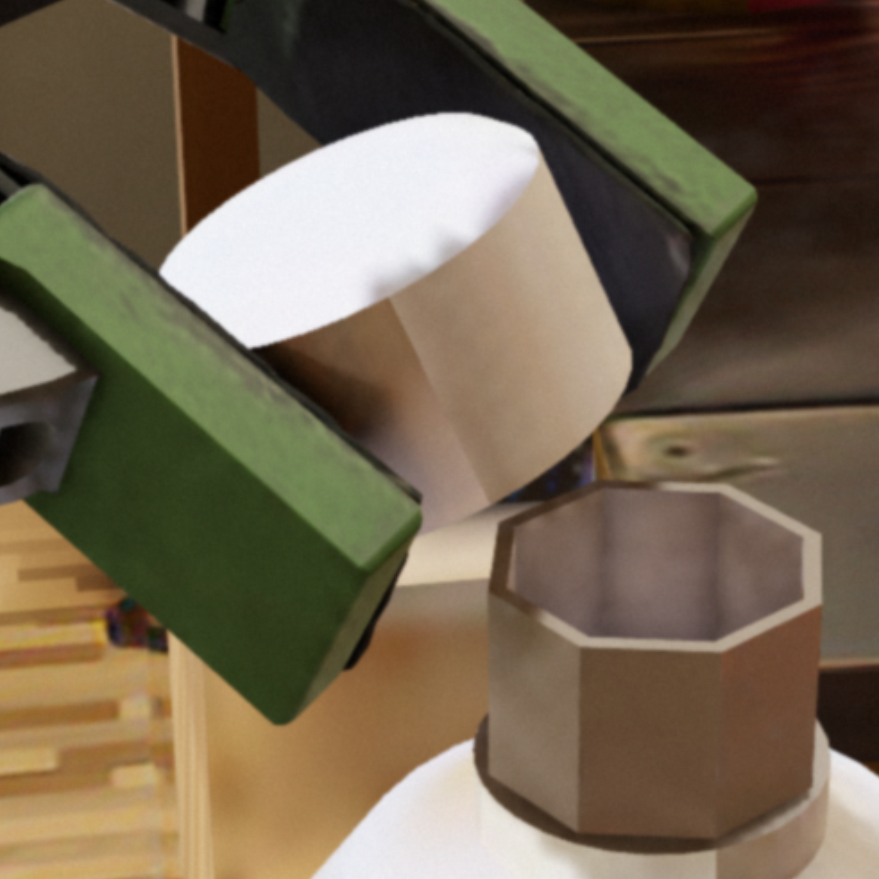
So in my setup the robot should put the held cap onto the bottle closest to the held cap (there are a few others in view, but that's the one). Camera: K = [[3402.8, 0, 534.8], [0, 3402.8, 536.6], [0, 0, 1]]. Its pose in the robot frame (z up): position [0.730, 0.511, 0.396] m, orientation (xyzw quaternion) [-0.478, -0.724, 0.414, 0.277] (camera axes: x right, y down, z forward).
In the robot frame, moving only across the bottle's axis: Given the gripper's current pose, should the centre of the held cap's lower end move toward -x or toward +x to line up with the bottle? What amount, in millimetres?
-x, 1.7 mm
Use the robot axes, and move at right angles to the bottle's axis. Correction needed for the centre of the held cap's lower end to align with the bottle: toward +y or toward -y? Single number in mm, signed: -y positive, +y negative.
-17.9
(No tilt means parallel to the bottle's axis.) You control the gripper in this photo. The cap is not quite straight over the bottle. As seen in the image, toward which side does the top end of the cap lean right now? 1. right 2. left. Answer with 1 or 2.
2
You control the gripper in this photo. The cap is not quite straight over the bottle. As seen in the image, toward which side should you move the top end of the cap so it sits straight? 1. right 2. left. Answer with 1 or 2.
1
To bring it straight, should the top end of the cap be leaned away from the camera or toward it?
Lean it 2.1 degrees toward the camera.
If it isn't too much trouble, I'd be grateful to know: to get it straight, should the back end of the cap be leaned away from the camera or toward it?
Toward
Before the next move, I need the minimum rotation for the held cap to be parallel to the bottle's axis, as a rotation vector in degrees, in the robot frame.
[-22, -7, 0]
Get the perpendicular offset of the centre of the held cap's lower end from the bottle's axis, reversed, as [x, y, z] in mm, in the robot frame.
[-1.7, 17.9, 0.0]
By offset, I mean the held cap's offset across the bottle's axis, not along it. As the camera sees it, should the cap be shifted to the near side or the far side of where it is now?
the near side
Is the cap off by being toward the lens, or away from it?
Away from the lens, 5.3 mm.
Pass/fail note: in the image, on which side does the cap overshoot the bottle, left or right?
Left
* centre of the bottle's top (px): (656, 562)
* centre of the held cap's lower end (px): (437, 434)
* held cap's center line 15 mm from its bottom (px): (357, 272)
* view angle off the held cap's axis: 66.7°
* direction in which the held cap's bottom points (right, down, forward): [0.39, 0.81, 0.43]
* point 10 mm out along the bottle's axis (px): (659, 450)
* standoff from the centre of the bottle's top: 8.3 mm
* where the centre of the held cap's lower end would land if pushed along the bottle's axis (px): (438, 526)
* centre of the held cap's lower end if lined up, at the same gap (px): (658, 469)
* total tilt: 23.5°
